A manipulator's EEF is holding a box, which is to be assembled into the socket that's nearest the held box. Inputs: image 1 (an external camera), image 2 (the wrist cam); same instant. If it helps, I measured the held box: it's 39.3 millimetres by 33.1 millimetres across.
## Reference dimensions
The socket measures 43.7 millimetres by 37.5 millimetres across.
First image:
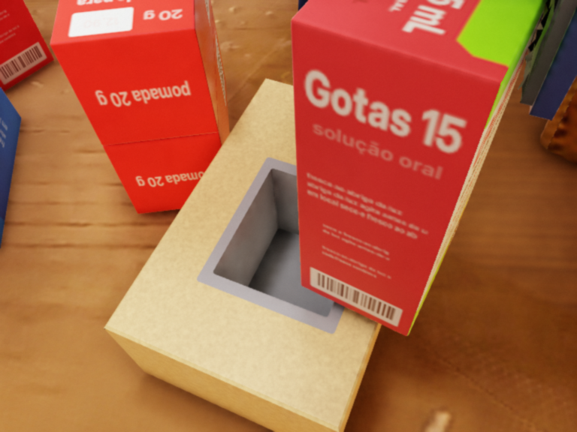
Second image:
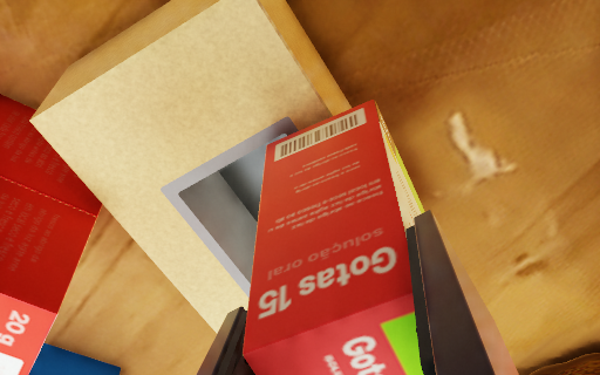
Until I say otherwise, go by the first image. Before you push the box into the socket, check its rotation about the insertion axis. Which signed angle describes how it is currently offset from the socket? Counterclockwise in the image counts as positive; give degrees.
-6°

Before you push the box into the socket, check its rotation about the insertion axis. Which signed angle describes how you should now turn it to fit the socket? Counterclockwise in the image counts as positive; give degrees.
+6°

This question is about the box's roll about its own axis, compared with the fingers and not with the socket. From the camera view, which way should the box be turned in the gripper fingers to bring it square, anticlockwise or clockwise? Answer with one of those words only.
anticlockwise

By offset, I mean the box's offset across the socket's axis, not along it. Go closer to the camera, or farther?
Farther.

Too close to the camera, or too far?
Too close.

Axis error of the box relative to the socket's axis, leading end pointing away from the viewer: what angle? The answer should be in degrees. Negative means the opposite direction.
-3

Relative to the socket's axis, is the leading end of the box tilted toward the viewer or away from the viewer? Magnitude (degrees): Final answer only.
toward, 3 degrees
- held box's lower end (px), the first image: [380, 258]
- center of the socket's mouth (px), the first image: [296, 235]
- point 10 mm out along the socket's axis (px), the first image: [295, 218]
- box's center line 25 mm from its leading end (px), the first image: [390, 208]
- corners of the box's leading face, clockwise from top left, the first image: [357, 192], [455, 231], [407, 337], [300, 286]
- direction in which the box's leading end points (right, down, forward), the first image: [0.04, 0.58, 0.81]
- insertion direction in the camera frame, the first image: [0.04, 0.54, 0.84]
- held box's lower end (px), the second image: [346, 178]
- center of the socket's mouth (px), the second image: [270, 217]
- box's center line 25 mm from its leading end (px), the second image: [352, 222]
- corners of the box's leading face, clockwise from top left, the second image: [265, 144], [374, 97], [424, 210], [322, 250]
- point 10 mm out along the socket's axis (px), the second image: [270, 236]
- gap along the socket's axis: 2.4 mm
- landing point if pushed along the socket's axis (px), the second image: [346, 174]
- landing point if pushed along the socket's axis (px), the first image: [379, 261]

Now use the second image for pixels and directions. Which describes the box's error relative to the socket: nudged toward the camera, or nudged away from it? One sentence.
It's nudged toward the camera.

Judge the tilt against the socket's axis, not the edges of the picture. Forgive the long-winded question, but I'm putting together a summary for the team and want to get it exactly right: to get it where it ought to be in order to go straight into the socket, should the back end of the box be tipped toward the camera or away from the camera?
Away

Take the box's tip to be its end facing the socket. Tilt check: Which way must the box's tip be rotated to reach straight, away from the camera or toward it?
The tip must be rotated 2° toward the camera.
